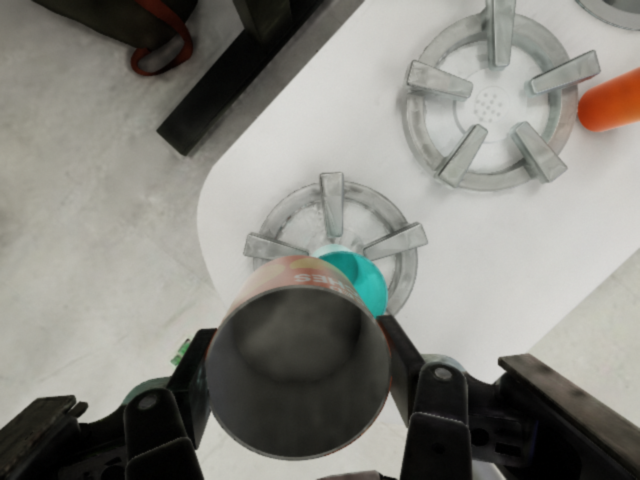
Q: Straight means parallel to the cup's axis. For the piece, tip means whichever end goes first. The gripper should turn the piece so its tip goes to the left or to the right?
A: So the tip goes to the right.

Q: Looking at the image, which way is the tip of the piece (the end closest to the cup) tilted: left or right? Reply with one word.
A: left

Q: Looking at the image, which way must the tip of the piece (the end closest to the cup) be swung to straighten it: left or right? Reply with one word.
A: right

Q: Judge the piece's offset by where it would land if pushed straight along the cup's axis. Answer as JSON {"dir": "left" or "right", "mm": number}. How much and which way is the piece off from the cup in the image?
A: {"dir": "left", "mm": 23.1}

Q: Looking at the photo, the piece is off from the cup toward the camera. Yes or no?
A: No

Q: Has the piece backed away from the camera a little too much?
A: Yes
